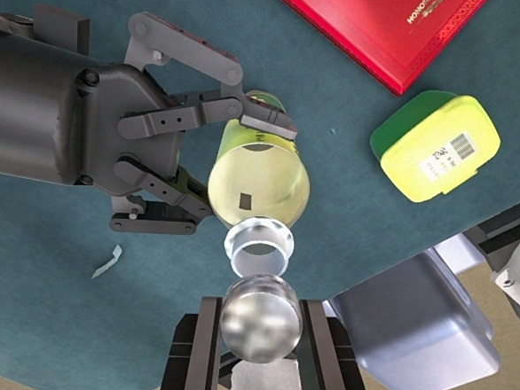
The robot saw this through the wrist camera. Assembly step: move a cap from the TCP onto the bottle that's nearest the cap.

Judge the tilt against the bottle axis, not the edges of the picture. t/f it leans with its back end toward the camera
true
